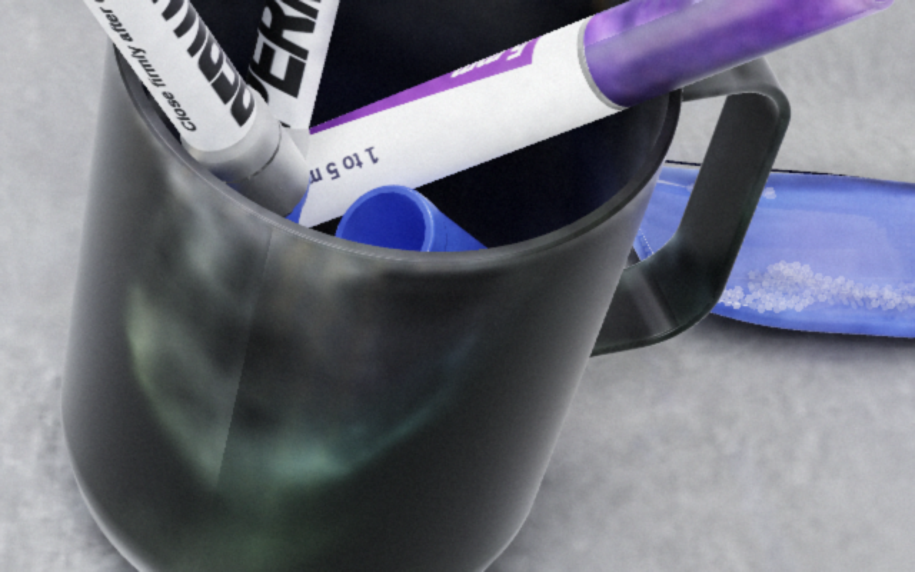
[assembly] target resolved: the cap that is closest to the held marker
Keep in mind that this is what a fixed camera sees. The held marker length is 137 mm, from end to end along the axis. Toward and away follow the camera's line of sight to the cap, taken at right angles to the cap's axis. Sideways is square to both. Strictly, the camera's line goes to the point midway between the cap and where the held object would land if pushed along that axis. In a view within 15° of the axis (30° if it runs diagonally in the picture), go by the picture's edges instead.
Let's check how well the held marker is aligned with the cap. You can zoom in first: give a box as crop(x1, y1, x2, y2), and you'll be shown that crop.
crop(0, 0, 510, 510)
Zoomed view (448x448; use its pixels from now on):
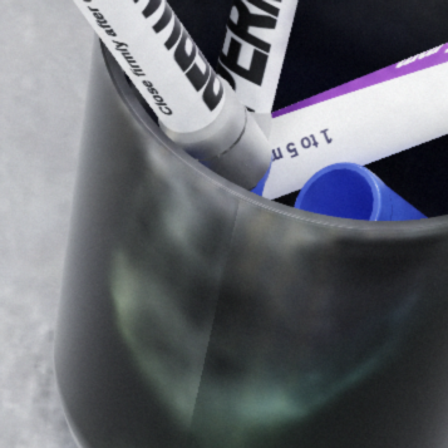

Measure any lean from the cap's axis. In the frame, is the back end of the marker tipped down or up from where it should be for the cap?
up

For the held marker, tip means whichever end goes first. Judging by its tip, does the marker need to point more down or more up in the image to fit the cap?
up

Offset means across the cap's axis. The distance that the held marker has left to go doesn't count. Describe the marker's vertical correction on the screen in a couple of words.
Move it up

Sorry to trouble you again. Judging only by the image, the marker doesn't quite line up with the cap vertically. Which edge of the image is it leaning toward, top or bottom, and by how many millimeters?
Bottom, 5.1 mm
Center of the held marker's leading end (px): (251, 185)
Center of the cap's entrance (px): (336, 208)
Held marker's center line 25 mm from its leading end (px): (195, 106)
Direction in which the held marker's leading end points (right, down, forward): [0.31, 0.48, 0.82]
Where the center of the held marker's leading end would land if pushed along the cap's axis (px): (318, 232)
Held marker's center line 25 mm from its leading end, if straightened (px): (173, 131)
